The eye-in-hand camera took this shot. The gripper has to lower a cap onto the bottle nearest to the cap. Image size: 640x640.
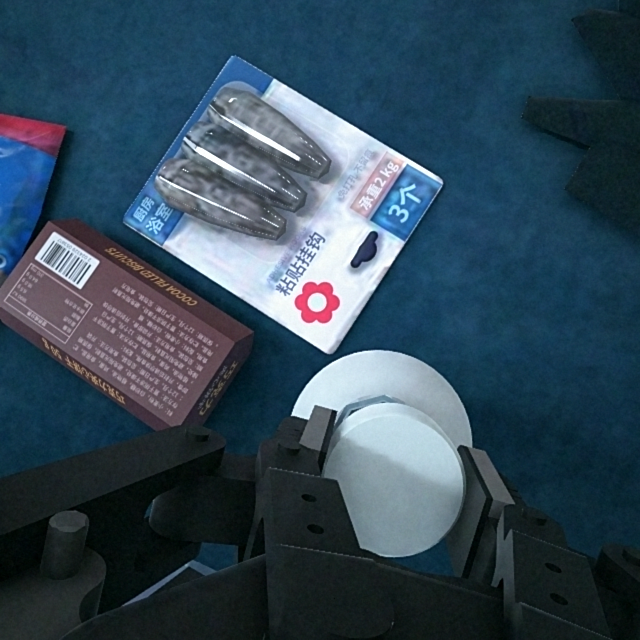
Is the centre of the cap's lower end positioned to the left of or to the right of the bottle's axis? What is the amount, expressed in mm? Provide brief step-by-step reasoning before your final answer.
Leading end at [389, 468], bottle at [378, 447]
Gap along the axis ≈ 5.7 mm
Pushed straight on, it lands at [388, 466]
Its miss has a component of 9.6 px to the right
Scale that way ≈ 3.51 px/mm
Offset = 9.6 / 3.51 = 2.7 mm
=> right, 2.7 mm
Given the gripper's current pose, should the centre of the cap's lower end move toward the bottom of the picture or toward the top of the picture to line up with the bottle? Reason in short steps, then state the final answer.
Leading end at [389, 468], bottle at [378, 447]
Gap along the axis ≈ 5.7 mm
Pushed straight on, it lands at [388, 466]
Its miss has a component of 19.1 px toward the bottom of the picture
Scale that way ≈ 3.58 px/mm
Offset = 19.1 / 3.58 = 5.3 mm
=> up
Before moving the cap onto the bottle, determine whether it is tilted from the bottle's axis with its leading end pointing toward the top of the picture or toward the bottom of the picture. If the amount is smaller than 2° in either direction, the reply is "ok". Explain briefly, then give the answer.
Leading end at [389, 468]
10 mm back along its center line: [391, 477]
If it were straight, that would be at [390, 471]
The difference has a component of 6.2 px toward the bottom of the picture
At about 4.0 px/mm, that's 6.2 / 4.0 = 1.6 mm
Its back end leans asin(1.6 / 10) = 9° that way, so its leading end points toward the top of the picture
=> up
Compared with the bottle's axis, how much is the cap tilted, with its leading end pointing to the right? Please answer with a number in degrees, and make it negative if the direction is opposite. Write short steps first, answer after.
Leading end at [389, 468]
10 mm back along its center line: [391, 477]
If it were straight, that would be at [390, 471]
The difference has a component of 1.0 px to the right
At about 3.9 px/mm, that's 1.0 / 3.9 = 0.3 mm
Its back end leans asin(0.3 / 10) = 2° that way, so its leading end points to the left
=> -2
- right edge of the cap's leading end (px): [455, 468]
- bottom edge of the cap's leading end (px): [390, 534]
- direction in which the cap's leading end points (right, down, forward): [0.07, 0.03, 1.00]
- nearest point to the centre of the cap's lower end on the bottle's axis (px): [378, 448]
